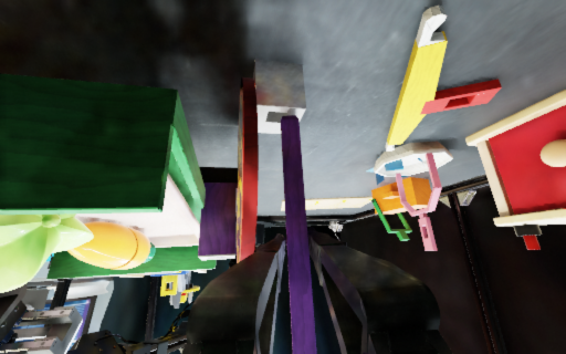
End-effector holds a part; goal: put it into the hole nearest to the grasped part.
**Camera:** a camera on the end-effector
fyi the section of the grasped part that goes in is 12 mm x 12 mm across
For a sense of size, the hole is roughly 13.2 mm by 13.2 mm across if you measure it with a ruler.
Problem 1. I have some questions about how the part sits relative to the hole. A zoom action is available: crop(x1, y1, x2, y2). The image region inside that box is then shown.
crop(230, 60, 350, 180)
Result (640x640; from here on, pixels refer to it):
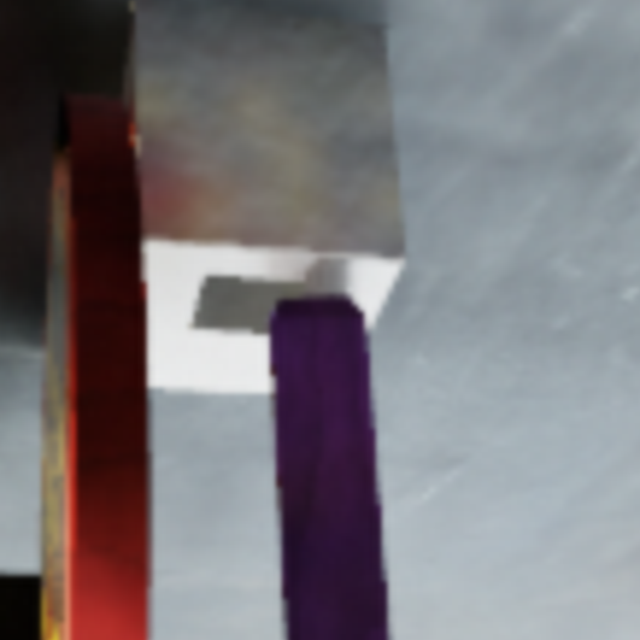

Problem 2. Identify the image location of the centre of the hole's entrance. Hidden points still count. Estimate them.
(246, 306)

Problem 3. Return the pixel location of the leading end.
(315, 313)

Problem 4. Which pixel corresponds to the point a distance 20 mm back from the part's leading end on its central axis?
(324, 459)

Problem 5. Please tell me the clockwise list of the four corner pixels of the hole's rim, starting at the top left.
(203, 273), (307, 281), (285, 336), (189, 329)

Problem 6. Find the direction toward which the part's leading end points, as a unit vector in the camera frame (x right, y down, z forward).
[-0.05, -0.96, 0.26]

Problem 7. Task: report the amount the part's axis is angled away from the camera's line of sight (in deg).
61°

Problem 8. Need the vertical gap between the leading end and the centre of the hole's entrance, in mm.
3 mm

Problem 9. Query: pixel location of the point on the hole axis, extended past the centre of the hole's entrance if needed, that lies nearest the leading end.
(247, 326)

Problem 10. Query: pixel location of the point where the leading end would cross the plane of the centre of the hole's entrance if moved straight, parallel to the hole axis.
(313, 292)

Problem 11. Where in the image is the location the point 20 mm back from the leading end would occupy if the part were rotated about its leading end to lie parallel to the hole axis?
(324, 456)

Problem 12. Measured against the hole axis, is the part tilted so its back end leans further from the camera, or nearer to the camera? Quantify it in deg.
further, 2°

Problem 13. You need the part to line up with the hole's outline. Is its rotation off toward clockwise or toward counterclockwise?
It's off toward counterclockwise.
